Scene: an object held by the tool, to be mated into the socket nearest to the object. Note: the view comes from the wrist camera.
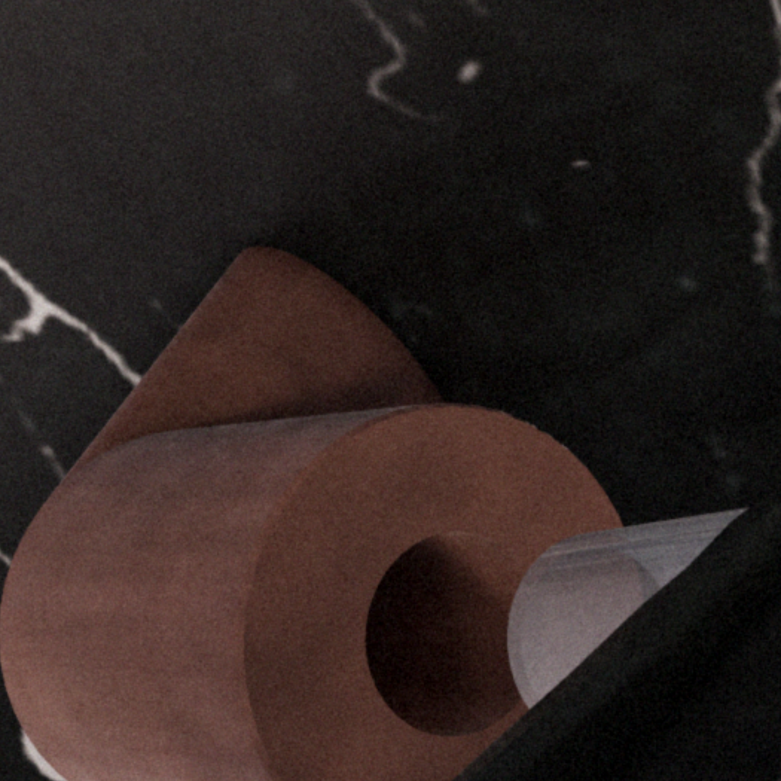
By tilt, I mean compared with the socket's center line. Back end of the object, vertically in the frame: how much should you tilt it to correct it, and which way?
4.5°, down

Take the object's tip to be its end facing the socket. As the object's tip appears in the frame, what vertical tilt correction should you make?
Tip tilted up

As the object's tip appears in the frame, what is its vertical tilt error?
Tip tilted down

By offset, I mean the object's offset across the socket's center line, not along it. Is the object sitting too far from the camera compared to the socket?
No
